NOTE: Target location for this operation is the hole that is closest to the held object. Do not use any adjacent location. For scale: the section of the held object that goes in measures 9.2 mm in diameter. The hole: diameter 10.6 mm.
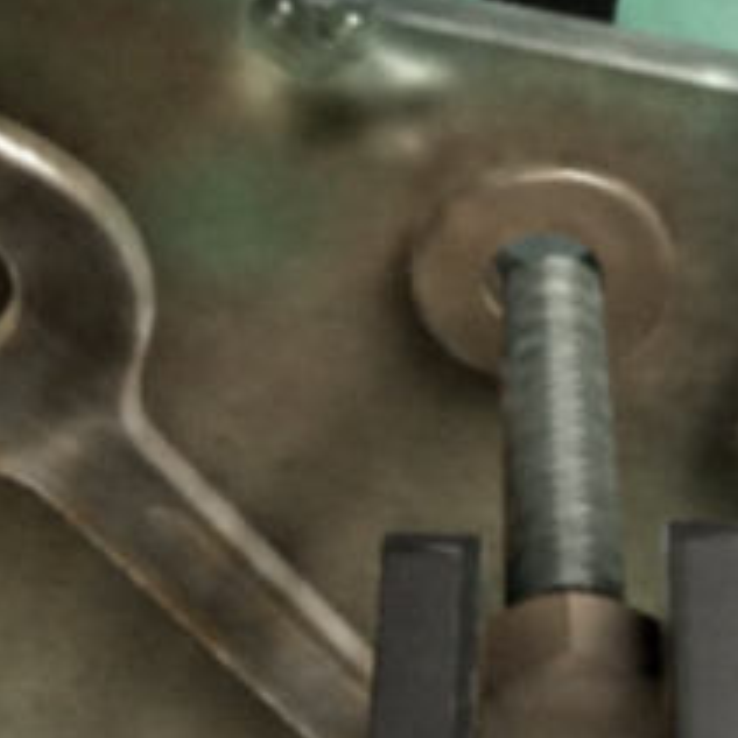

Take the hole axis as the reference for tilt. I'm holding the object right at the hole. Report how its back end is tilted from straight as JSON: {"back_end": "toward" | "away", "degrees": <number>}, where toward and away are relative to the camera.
{"back_end": "away", "degrees": 5.1}

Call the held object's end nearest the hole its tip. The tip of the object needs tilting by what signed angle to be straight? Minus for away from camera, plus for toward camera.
-5.1°

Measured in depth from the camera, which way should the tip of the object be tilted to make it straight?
Away from the camera

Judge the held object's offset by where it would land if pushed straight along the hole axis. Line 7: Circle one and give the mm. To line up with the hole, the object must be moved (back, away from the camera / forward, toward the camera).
Back, away from the camera, 1.7 mm
